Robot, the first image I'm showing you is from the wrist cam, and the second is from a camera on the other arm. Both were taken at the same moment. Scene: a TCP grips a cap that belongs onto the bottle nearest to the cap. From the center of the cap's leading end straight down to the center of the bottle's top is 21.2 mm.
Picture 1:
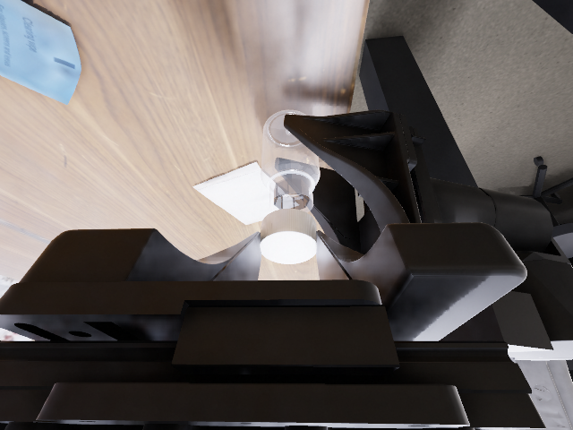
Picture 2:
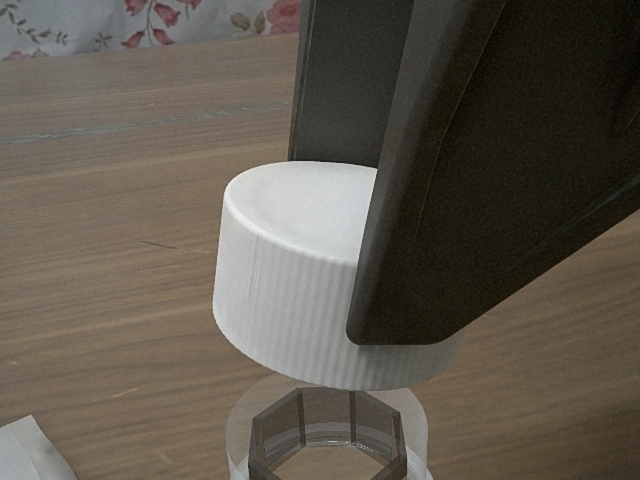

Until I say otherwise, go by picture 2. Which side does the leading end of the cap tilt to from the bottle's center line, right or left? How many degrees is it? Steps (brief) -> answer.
Leading end at (337, 315)
10 mm back along its center line: (348, 255)
If it were straight, that would be at (335, 256)
The difference has a component of 13.1 px right
At about 7.01 px/mm, that's 13.1 / 7.01 = 1.9 mm
Its back end leans asin(1.9 / 10) = 11° that way, so its leading end points left
=> Left, 11°

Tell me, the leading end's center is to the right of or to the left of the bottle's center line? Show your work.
Leading end at (337, 315), bottle at (326, 436)
Gap along the axis ≈ 21.2 mm
Pushed straight on, it lands at (341, 423)
Its miss has a component of 14.8 px right
Scale that way ≈ 6.2 px/mm
Offset = 14.8 / 6.2 = 2.4 mm
=> Right

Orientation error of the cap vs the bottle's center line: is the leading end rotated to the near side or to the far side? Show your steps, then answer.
Leading end at (337, 315)
10 mm back along its center line: (348, 255)
If it were straight, that would be at (335, 256)
The difference has a component of 2.0 px to the far side
At about 3.42 px/mm, that's 2.0 / 3.42 = 0.6 mm
Its back end leans asin(0.6 / 10) = 3° that way, so its leading end points to the near side
=> Near side

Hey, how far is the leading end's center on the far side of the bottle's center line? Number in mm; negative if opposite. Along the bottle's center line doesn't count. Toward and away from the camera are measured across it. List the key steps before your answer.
Picture 2: leading end at (337, 315), bottle at (326, 436)
Picture 1: leading end at (288, 227), bottle at (291, 202)
Let g be the gap along the axis, d the offset away from picture 2's camera, and s the offset to the right in picture 2
s ≈ 2.4 mm
In picture 2 it looks 17.3 mm out along the axis: 0.73 g + 0.69 d - 0.01 s = 17.3
In picture 1 it looks -2.1 mm across the axis (right is positive): -0.98 d + 0.22 s = -2.1
Solving: g = 21.2 mm, d = 2.7 mm
=> +2.7
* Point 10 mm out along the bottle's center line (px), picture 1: (291, 214)
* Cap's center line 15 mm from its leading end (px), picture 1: (288, 245)
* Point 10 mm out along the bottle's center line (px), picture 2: (324, 386)
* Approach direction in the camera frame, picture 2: [0.04, 0.88, 0.47]
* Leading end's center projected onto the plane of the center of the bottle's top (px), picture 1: (288, 200)
